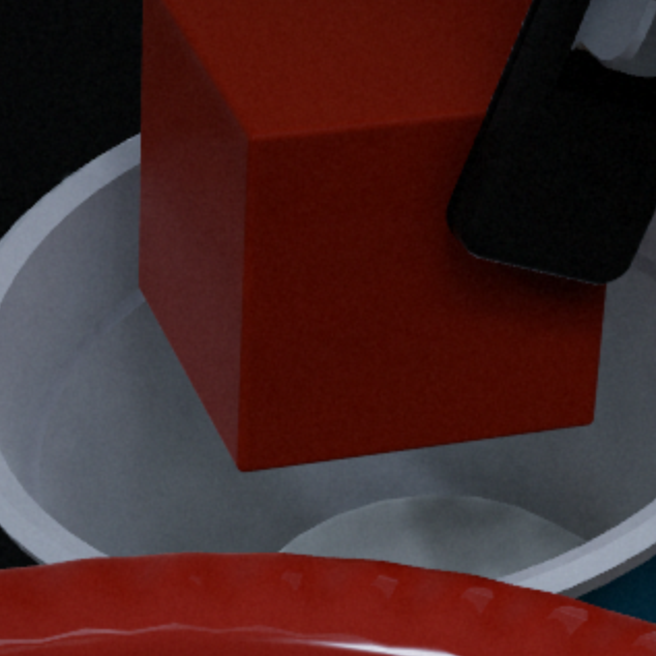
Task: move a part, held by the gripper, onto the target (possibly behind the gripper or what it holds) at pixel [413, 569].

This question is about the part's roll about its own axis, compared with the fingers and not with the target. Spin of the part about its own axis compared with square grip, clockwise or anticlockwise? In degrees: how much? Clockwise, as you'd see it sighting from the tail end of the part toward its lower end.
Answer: clockwise, 1 deg

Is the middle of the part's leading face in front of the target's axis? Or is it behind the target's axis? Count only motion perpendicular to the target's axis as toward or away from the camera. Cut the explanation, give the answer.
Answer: behind

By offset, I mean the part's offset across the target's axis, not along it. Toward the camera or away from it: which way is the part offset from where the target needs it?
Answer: Away

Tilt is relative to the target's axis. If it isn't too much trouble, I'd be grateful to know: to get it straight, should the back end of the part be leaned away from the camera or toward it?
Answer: Toward

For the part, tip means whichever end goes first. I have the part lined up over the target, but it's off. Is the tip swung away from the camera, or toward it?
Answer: Toward the camera.

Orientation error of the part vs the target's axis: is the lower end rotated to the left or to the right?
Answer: left

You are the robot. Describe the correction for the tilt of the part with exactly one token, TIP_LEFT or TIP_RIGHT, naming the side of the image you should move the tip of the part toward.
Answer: TIP_RIGHT

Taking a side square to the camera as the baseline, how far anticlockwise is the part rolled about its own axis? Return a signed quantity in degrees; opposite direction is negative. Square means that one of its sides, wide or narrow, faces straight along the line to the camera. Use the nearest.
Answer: 20
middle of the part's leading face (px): (361, 356)
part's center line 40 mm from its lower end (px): (377, 57)
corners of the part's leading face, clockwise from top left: (136, 288), (471, 248), (596, 427), (238, 477)
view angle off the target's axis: 46 deg
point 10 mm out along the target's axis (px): (405, 510)
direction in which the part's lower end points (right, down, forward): [-0.06, 0.83, 0.56]
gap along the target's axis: 31.4 mm
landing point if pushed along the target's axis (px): (388, 544)
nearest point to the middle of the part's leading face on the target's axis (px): (386, 380)
